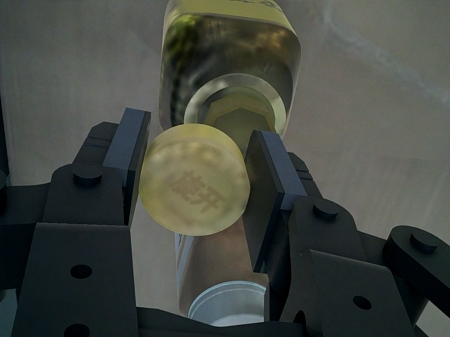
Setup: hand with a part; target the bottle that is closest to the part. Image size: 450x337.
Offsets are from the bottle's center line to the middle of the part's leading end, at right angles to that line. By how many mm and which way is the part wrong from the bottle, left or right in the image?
15.6 mm left

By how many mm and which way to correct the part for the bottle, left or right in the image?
15.6 mm right
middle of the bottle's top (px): (240, 139)
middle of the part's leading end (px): (193, 168)
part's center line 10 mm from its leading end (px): (192, 185)
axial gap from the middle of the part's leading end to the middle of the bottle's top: 17.0 mm
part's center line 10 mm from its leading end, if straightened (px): (193, 186)
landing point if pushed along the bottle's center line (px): (192, 143)
